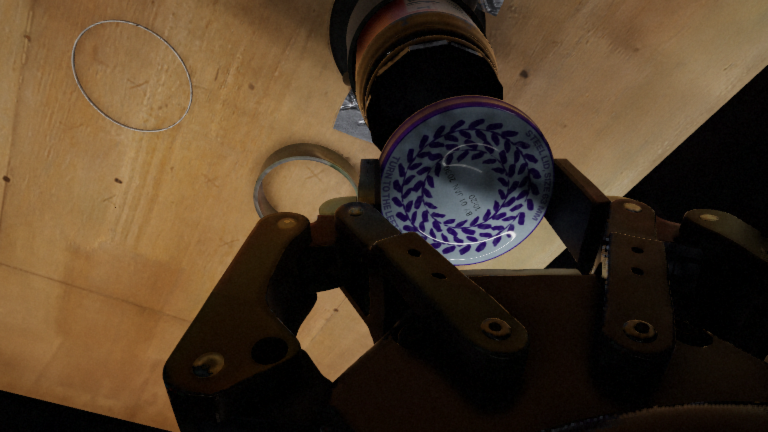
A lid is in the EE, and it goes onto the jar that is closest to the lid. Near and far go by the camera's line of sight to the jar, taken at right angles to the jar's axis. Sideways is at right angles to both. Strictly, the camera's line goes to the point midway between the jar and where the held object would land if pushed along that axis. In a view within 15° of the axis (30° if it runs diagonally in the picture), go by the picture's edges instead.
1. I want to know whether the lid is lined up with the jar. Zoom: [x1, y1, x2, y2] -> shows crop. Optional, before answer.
[300, 0, 610, 310]
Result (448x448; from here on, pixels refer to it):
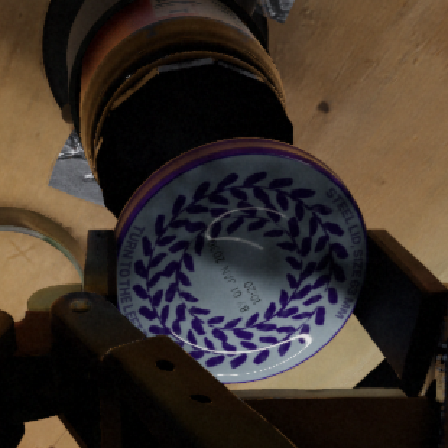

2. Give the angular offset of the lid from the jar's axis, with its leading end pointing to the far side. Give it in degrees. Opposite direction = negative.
7

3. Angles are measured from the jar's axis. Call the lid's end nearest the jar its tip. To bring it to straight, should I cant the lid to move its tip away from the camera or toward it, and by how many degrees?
Tip toward the camera, 7°

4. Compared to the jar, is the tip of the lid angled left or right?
Left.

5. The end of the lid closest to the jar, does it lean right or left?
It leans left.

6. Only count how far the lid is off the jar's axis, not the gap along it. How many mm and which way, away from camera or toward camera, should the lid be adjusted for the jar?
12 mm toward the camera.

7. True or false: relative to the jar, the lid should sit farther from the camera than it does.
False
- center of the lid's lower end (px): (234, 265)
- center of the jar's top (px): (195, 167)
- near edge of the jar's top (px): (164, 71)
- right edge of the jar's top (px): (293, 131)
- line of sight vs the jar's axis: 25°
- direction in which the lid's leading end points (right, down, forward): [-0.04, -0.48, 0.88]
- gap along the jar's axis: 40 mm
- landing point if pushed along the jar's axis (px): (211, 198)
